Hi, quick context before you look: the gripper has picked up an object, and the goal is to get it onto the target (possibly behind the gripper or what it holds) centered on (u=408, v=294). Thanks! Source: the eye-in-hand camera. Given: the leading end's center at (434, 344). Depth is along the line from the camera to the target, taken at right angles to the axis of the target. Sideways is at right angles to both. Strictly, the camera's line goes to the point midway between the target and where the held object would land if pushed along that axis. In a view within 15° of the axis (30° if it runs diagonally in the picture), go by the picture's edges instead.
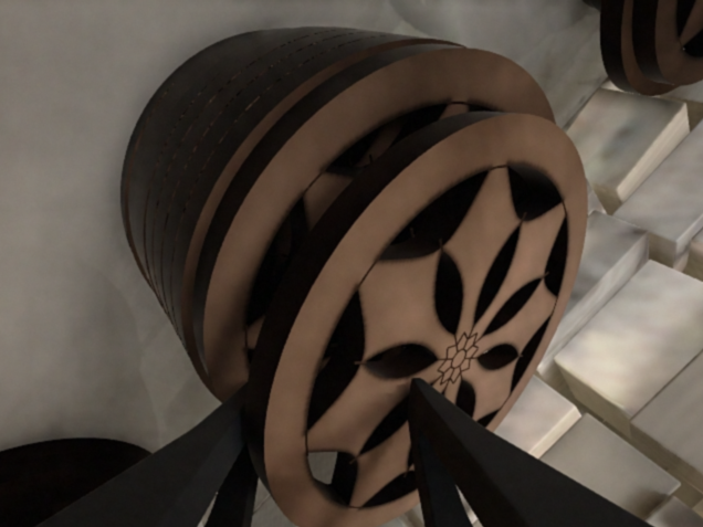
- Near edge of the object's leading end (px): (301, 243)
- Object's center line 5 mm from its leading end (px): (446, 351)
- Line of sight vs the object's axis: 61°
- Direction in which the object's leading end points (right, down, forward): [-0.58, -0.42, 0.70]
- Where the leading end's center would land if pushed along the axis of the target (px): (406, 320)
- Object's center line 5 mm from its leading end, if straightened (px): (445, 353)
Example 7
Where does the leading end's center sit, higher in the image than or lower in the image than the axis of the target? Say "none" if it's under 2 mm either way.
Lower
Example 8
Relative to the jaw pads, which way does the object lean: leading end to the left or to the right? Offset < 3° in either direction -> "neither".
Left
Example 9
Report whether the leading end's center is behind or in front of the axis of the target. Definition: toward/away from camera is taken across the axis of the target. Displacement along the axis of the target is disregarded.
Behind
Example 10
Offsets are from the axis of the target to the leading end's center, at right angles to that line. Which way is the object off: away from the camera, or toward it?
away
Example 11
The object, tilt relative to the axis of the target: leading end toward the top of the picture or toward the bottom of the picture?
Down
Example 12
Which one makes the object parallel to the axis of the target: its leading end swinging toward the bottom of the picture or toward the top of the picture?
Up
